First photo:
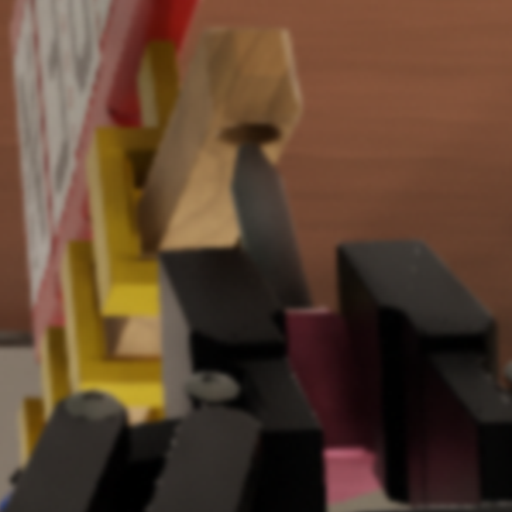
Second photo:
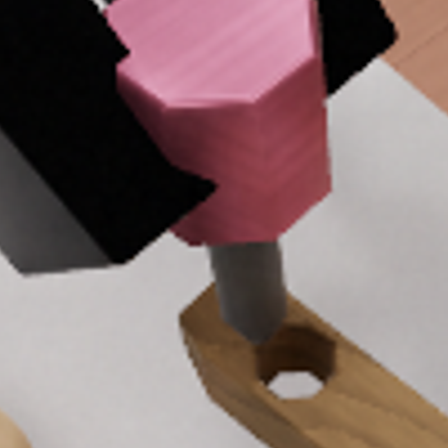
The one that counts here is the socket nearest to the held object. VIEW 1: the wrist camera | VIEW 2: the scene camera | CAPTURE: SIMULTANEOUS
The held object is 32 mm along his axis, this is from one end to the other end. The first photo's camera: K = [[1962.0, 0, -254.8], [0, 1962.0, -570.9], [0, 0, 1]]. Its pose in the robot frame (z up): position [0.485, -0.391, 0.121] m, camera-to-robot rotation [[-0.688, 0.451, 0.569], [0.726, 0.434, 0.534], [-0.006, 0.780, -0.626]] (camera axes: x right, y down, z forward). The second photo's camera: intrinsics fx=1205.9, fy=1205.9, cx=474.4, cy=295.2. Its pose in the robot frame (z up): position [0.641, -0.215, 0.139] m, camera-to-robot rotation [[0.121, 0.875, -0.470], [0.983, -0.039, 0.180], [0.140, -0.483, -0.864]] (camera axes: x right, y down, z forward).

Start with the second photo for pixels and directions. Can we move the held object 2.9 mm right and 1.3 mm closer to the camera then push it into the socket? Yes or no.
No. Tilt the held object's tail end 5° right and 7° closer to the camera, pivoting on its leading end. Then make that move, and push it straight in.
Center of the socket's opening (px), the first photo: (248, 134)
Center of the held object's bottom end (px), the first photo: (247, 145)
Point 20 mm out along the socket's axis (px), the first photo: (280, 340)
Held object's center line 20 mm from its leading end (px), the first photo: (293, 345)
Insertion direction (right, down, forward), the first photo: [0.01, -0.78, 0.63]
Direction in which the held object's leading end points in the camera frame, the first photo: [-0.03, -0.68, 0.73]
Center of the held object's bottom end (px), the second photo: (259, 334)
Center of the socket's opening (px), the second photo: (295, 361)
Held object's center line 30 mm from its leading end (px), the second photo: (212, 52)
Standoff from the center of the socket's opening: 2.2 mm
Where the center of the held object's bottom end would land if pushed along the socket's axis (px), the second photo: (259, 346)
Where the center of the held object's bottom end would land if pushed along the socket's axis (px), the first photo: (244, 124)
